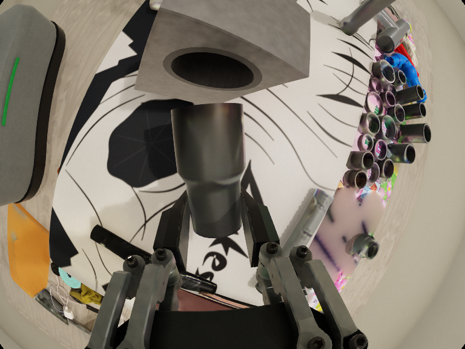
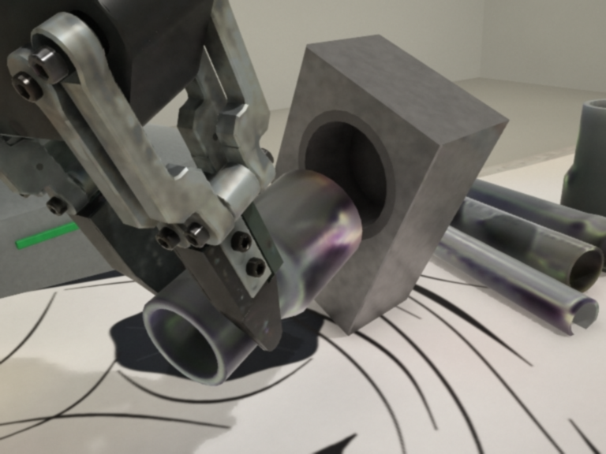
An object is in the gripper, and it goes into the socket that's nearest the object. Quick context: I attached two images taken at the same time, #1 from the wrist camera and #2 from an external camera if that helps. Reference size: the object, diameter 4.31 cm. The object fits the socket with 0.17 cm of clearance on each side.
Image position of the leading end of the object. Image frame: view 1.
(206, 107)

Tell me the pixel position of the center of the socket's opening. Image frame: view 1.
(211, 73)

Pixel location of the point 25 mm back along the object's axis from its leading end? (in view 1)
(210, 147)

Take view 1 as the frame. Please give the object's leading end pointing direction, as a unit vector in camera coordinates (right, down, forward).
[-0.06, -0.96, -0.27]

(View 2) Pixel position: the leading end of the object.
(314, 217)

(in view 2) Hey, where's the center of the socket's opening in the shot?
(342, 177)

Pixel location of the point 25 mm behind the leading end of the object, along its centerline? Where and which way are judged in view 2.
(280, 250)

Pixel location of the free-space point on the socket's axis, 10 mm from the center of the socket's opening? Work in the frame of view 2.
(325, 183)

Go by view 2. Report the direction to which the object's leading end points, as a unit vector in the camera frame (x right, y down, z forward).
[0.53, -0.51, 0.67]

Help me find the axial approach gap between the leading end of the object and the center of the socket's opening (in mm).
17.1

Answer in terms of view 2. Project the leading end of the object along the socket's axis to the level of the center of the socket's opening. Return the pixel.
(343, 205)

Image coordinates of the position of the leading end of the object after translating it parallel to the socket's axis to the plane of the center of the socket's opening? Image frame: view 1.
(211, 81)

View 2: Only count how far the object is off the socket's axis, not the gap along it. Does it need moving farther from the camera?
No.

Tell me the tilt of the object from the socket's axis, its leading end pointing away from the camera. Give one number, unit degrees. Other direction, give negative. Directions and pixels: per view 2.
7.7

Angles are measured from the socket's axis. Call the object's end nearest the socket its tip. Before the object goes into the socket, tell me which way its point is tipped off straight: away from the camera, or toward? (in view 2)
Away

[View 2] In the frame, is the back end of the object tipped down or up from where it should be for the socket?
down
